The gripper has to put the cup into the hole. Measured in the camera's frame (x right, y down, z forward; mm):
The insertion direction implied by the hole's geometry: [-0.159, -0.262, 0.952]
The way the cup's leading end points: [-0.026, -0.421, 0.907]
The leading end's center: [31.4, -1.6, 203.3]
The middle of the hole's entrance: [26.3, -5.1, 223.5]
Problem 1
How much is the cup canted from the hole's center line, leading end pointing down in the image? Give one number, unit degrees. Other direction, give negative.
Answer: -9
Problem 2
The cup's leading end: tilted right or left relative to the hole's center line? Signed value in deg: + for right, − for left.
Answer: 8
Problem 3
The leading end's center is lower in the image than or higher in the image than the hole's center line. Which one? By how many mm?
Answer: Higher, 2 mm
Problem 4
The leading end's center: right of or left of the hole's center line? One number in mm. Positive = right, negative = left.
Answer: 2
